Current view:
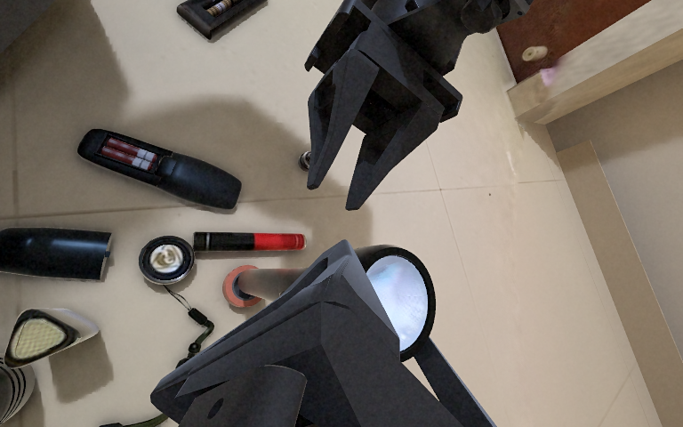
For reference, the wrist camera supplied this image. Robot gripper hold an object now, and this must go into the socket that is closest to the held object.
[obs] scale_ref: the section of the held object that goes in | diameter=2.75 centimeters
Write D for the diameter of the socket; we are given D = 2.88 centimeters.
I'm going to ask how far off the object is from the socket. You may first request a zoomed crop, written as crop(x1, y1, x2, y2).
crop(210, 240, 310, 340)
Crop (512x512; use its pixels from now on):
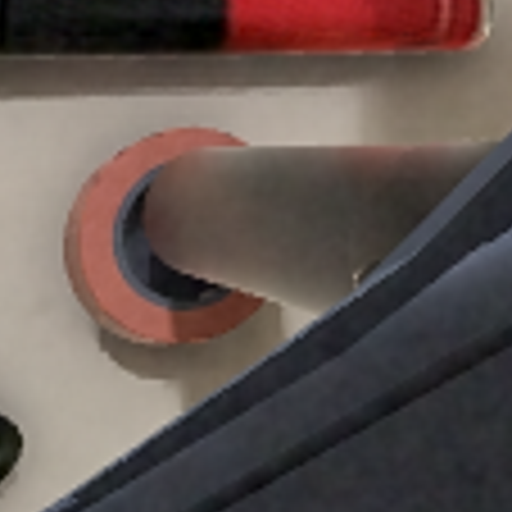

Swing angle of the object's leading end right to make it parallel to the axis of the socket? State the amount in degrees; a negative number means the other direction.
-1

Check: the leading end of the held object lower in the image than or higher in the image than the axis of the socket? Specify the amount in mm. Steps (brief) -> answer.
Leading end at (207, 210), socket at (189, 233)
Gap along the axis ≈ 4.9 mm
Pushed straight in, it lands at (201, 211)
Its miss has a component of 21.6 px toward the top of the picture
Scale that way ≈ 4.63 px/mm
Offset = 21.6 / 4.63 = 4.7 mm
Answer: higher, 4.7 mm

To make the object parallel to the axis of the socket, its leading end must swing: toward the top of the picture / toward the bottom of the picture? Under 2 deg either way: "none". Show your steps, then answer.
Leading end at (207, 210)
50 mm back along its center line: (267, 219)
If it were straight, that would be at (275, 189)
The difference has a component of 29.8 px toward the bottom of the picture
At about 5.33 px/mm, that's 29.8 / 5.33 = 5.6 mm
Its rear end leans asin(5.6 / 50) = 6° that way, so its leading end points toward the top of the picture
Answer: down
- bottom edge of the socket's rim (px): (182, 300)
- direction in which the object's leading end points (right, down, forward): [-0.51, 0.17, 0.85]
